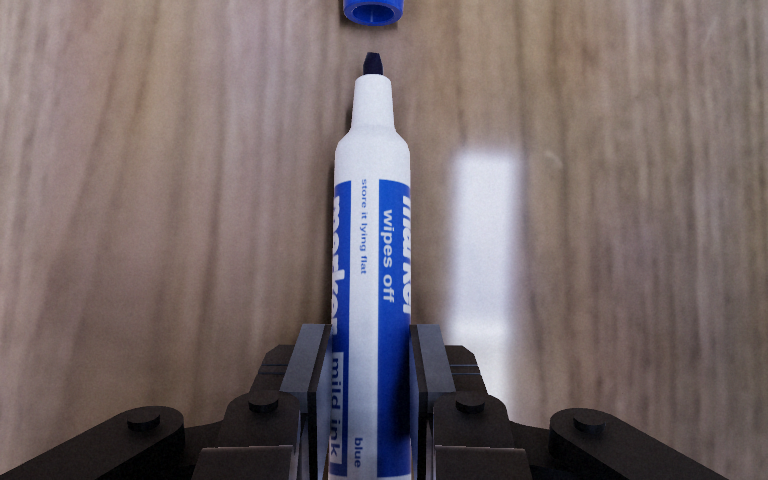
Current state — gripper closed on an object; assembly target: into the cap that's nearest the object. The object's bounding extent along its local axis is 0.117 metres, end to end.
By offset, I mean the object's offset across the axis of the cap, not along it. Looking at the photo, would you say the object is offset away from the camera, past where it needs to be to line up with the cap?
No

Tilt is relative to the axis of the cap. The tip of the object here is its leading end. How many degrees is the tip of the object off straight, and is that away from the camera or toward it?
5.2°, away from the camera
